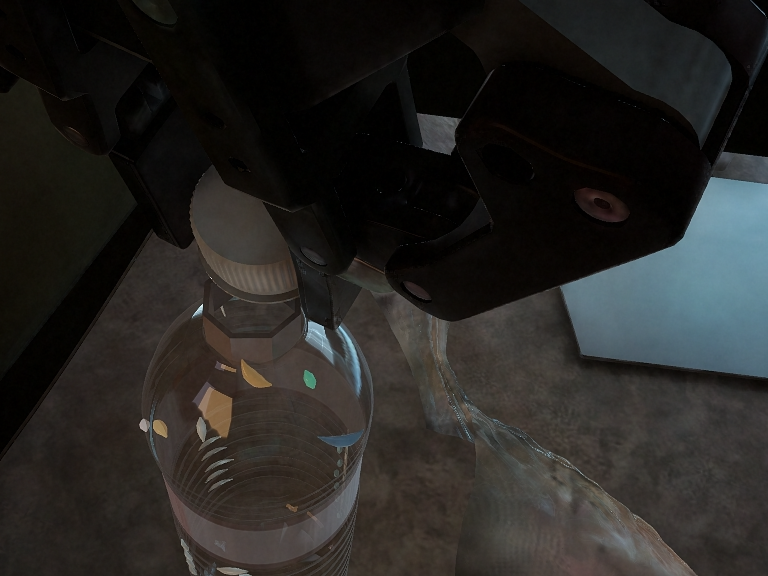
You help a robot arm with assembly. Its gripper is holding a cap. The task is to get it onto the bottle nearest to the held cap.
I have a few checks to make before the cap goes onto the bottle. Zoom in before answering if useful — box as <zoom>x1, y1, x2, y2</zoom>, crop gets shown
<zoom>140, 110, 430, 400</zoom>
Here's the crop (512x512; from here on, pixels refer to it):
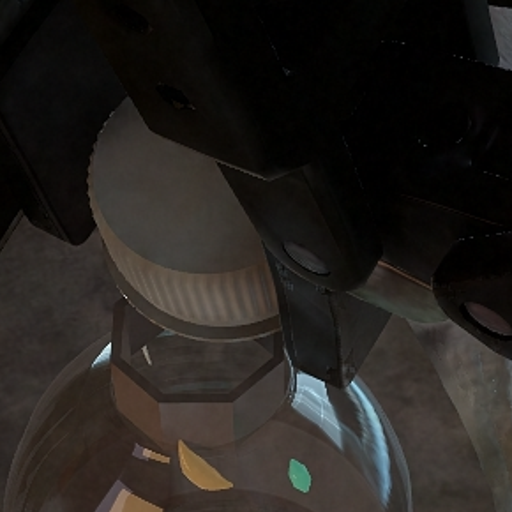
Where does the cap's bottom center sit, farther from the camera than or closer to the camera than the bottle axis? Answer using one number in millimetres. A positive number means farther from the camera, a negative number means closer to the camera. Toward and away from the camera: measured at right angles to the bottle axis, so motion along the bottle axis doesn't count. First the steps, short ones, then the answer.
Bottom at [230, 225], bottle at [198, 331]
Gap along the axis ≈ 24.5 mm
Pushed straight on, it lands at [234, 342]
Its miss has a component of 12.5 px closer to the camera
Scale that way ≈ 6.1 px/mm
Offset = 12.5 / 6.1 = 2.0 mm
Answer: -2.0
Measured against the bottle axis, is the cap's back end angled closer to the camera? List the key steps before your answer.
If it were straight, the cap would be seen about 40° from end-on
It's seen about 27° from end-on
Its back end leans 40 - 27 = 13° closer to the camera, so its bottom points farther from the camera
Answer: Yes
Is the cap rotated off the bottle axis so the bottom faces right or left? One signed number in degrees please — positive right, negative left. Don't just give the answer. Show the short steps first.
Bottom at [230, 225]
10 mm back along its center line: [219, 187]
If it were straight, that would be at [228, 169]
The difference has a component of 10.0 px left
At about 8.78 px/mm, that's 10.0 / 8.78 = 1.1 mm
Its back end leans asin(1.1 / 10) = 6° that way, so its bottom points right
Answer: 6
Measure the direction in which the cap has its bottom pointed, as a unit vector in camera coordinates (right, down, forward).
[0.00, 0.38, 0.93]
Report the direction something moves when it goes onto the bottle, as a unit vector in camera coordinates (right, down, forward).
[-0.08, 0.59, 0.80]
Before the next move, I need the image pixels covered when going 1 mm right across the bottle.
7.6
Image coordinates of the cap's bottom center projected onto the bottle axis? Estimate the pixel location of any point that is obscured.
[190, 213]
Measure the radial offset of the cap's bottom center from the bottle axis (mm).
5.2 mm
